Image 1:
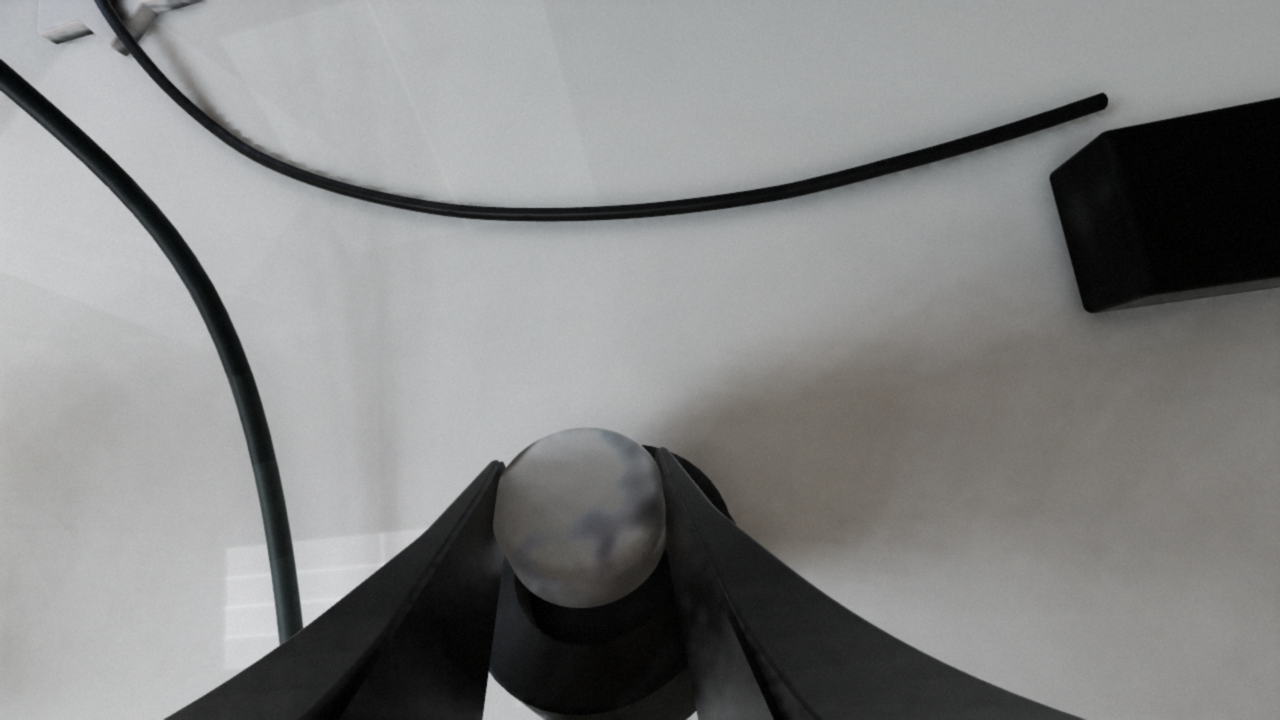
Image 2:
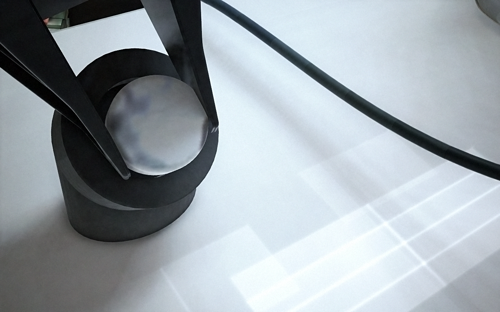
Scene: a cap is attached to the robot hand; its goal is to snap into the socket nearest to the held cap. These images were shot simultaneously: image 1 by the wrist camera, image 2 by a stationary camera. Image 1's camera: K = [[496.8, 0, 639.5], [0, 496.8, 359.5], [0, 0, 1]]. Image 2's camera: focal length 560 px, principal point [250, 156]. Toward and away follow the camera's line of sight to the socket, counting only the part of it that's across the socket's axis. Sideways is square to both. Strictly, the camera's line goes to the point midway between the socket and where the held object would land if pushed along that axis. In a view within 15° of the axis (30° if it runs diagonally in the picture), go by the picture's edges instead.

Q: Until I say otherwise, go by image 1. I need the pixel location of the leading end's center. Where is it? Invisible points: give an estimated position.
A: [588, 526]
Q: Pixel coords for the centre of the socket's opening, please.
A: [597, 551]
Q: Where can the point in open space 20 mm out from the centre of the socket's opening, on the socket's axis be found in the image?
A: [572, 510]
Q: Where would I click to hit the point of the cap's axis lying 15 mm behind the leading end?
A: [580, 495]
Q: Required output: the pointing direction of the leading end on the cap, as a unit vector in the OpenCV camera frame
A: [0.05, 0.73, 0.68]
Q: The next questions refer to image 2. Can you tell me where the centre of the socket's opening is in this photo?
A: [145, 127]
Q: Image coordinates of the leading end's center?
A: [153, 128]
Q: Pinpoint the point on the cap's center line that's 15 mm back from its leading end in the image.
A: [158, 124]
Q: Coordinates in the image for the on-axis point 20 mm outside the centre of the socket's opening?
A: [160, 119]
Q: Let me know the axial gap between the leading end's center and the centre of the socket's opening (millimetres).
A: 8.8 mm
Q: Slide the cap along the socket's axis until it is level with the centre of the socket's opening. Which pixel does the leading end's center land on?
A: [147, 131]
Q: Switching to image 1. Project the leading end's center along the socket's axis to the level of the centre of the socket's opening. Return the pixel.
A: [598, 543]
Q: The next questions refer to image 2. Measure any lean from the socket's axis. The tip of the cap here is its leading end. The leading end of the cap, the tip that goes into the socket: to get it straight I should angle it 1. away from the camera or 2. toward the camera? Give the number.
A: 2
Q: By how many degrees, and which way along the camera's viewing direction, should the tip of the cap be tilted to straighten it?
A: 11° toward the camera
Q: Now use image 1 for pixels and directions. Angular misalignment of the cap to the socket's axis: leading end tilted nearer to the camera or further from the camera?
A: further
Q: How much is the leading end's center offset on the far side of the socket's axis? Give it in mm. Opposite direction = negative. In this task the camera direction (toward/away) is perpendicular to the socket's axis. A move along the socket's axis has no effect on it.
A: 1.8
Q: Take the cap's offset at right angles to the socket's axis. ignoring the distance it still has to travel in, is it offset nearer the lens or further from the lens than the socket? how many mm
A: further from the lens, 1.8 mm
